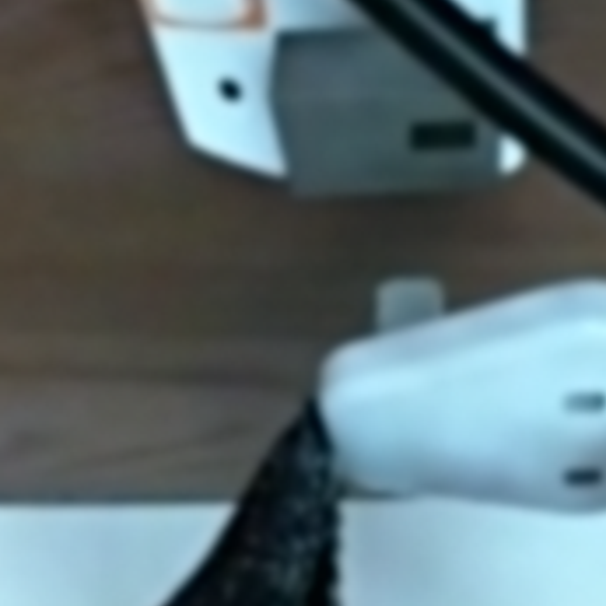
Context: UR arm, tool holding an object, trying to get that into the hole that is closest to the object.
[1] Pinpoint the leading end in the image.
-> (411, 284)
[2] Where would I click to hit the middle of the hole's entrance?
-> (442, 135)
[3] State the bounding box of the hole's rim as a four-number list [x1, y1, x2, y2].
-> [407, 120, 476, 151]
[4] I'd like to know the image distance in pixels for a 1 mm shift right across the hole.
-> 6.3
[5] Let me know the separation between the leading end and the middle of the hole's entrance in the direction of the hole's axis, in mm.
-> 33.8
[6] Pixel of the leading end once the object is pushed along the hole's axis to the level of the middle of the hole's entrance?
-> (411, 103)
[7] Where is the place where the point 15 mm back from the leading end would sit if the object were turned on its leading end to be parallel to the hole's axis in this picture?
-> (411, 380)
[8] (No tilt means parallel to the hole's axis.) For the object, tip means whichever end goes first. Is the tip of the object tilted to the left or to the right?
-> The tip is tilted to the right.
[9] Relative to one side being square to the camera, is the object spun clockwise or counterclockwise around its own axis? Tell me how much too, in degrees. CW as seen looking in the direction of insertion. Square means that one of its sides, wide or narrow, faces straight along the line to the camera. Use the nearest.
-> 8.1° counterclockwise
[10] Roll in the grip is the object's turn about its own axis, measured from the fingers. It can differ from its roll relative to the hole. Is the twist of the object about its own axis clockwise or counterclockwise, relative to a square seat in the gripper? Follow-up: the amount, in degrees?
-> 1.7° counterclockwise
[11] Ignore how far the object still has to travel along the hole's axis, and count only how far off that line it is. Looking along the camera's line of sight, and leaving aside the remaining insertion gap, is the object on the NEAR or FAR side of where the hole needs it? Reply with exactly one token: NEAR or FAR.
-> NEAR
